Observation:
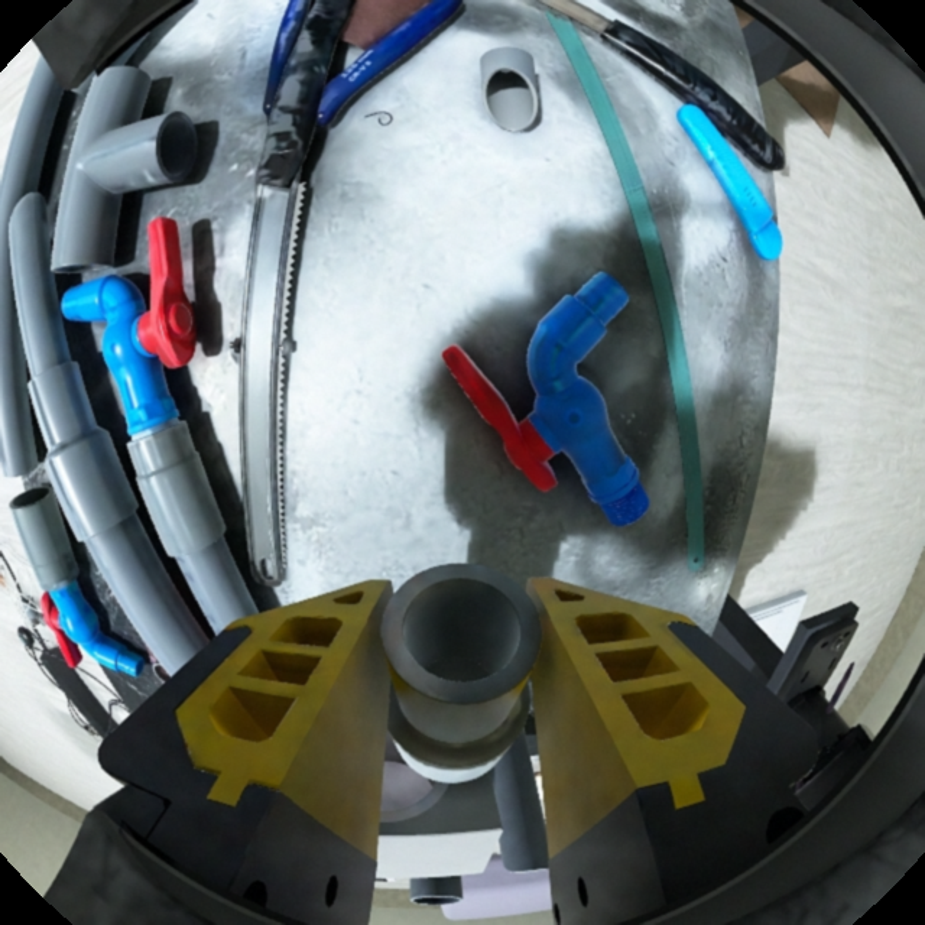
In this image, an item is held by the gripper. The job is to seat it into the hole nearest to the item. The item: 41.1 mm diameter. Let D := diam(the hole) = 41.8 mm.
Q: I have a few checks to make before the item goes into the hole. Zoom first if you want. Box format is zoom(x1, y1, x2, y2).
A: zoom(250, 475, 700, 925)
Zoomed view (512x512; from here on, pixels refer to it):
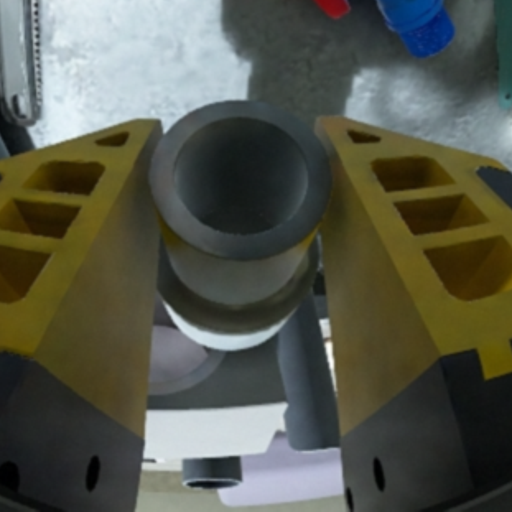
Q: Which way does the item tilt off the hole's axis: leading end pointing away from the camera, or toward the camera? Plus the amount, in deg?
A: Away, 21.7 deg
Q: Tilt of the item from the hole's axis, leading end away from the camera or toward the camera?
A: Away
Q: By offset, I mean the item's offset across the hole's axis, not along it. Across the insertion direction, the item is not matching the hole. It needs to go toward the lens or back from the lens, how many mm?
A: Toward the lens, 9 mm.
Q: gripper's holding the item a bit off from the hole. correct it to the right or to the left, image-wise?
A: to the left
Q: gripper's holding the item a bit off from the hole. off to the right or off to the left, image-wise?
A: to the right
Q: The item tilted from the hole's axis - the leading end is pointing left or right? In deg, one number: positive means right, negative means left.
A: 2.9
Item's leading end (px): [229, 289]
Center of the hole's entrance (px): [149, 326]
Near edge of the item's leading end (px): [232, 350]
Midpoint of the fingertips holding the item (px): [238, 138]
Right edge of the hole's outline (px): [216, 328]
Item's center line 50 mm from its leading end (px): [234, 240]
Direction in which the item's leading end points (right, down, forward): [-0.05, 0.76, 0.64]
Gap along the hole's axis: 10 mm
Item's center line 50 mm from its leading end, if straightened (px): [241, 176]
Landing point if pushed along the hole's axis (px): [227, 305]
